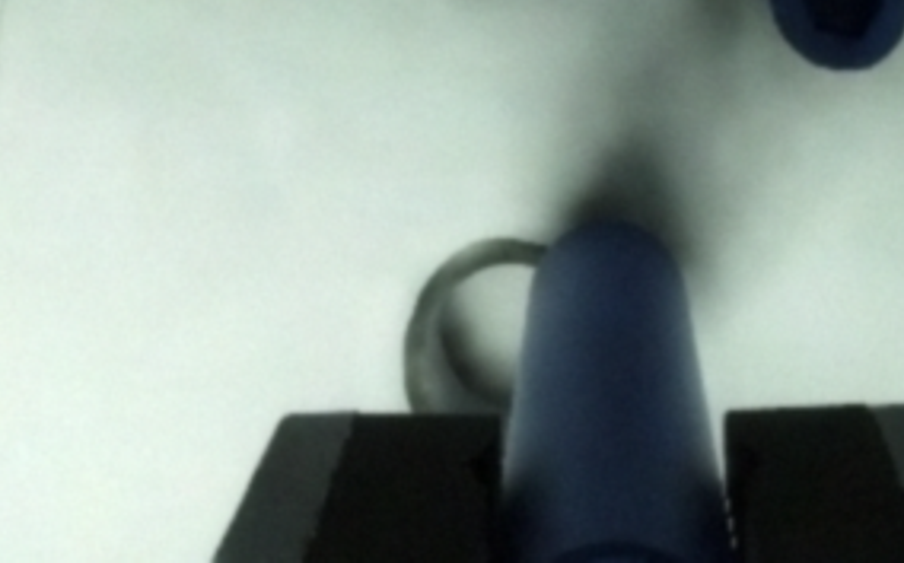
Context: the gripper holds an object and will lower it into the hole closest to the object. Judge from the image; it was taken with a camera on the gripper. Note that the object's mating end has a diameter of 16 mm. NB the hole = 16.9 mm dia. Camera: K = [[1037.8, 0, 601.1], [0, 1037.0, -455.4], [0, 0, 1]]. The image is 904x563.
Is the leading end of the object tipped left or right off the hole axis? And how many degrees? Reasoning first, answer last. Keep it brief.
Leading end at (607, 307)
30 mm back along its center line: (610, 503)
If it were straight, that would be at (598, 521)
The difference has a component of 10.5 px right
At about 14.05 px/mm, that's 10.5 / 14.05 = 0.7 mm
Its back end leans asin(0.7 / 30) = 1° that way, so its leading end points left
Answer: 1 degree left
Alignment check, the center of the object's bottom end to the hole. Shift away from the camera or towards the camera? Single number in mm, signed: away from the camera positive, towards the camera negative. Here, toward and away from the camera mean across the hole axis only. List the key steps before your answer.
Leading end at (607, 307), hole at (510, 359)
Gap along the axis ≈ 1.2 mm
Pushed straight in, it lands at (607, 301)
Its miss has a component of 74.3 px towards the camera
Scale that way ≈ 11.25 px/mm
Offset = 74.3 / 11.25 = 6.6 mm
Answer: 6.6
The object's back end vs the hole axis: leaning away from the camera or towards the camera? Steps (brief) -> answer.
Leading end at (607, 307)
30 mm back along its center line: (610, 503)
If it were straight, that would be at (598, 521)
The difference has a component of 20.5 px towards the camera
At about 16.26 px/mm, that's 20.5 / 16.26 = 1.3 mm
Its back end leans asin(1.3 / 30) = 2° that way, so its leading end points away from the camera
Answer: towards
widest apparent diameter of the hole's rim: 195 px
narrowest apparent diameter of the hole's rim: 170 px
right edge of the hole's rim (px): (595, 374)
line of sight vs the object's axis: 22 degrees
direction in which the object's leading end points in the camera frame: [0.00, 0.24, 0.97]
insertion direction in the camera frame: [0.03, 0.21, 0.98]
